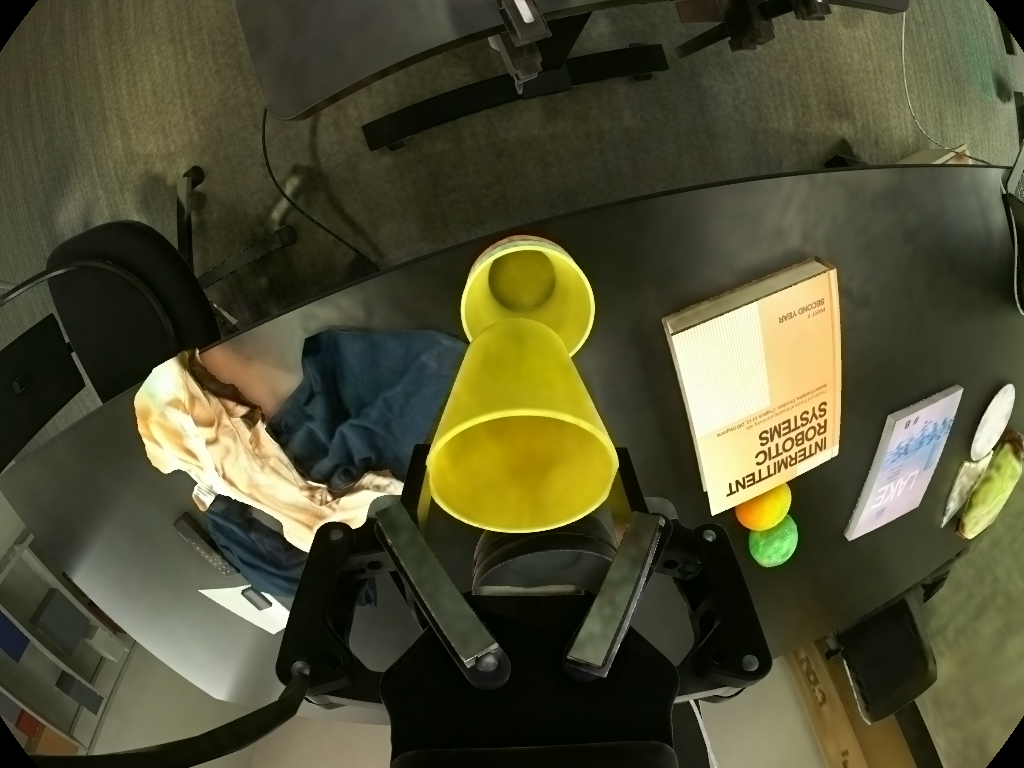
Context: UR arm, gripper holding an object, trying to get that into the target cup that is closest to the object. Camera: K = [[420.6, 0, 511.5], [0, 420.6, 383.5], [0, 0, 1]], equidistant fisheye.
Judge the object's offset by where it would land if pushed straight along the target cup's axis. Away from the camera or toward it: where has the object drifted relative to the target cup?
Away from it

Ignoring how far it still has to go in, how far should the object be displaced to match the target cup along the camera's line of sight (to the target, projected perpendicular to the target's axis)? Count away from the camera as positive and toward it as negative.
-19.1 mm

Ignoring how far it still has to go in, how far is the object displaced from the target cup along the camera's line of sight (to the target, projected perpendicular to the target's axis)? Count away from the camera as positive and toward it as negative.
+19.1 mm

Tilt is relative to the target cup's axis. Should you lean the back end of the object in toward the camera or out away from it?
toward

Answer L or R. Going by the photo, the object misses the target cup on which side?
L

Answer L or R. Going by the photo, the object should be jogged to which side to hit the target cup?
R

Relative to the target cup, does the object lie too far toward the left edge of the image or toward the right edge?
It lies too far toward the left edge.
